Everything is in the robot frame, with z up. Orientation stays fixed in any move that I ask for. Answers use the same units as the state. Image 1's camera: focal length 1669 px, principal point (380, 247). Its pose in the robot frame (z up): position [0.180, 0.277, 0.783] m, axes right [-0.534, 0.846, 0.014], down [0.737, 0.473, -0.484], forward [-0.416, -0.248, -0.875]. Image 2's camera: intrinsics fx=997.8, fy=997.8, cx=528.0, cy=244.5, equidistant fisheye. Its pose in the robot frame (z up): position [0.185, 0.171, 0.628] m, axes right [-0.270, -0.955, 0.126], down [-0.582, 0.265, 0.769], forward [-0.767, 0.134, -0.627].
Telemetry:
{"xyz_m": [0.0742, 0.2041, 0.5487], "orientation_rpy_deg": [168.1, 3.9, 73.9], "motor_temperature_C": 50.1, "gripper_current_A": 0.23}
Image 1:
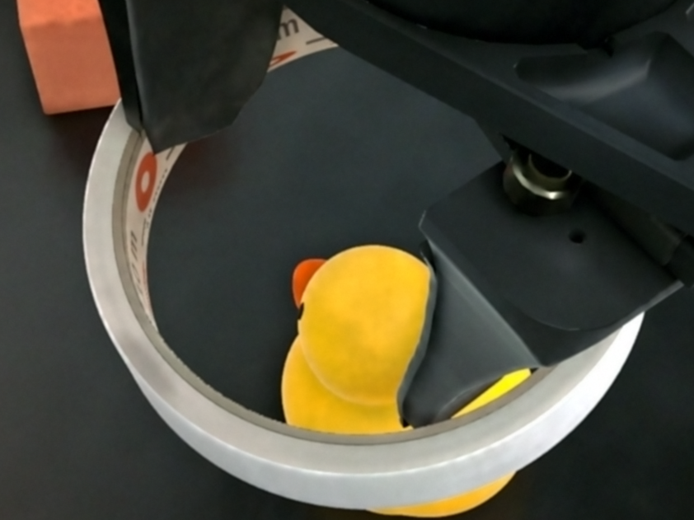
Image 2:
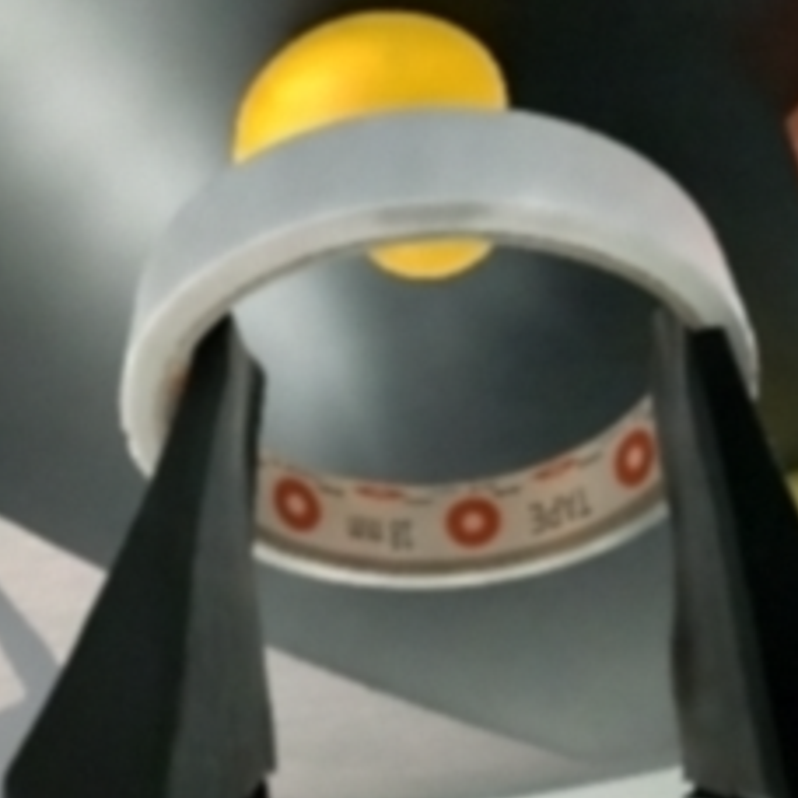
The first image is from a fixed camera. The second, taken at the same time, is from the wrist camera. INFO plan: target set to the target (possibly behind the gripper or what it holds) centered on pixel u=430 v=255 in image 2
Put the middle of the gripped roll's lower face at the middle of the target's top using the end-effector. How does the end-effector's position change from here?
[-0.0004, -0.0001, -0.0178]

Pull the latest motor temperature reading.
50.1 C

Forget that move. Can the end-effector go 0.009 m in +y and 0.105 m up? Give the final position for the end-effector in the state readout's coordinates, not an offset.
[0.0742, 0.2131, 0.6537]
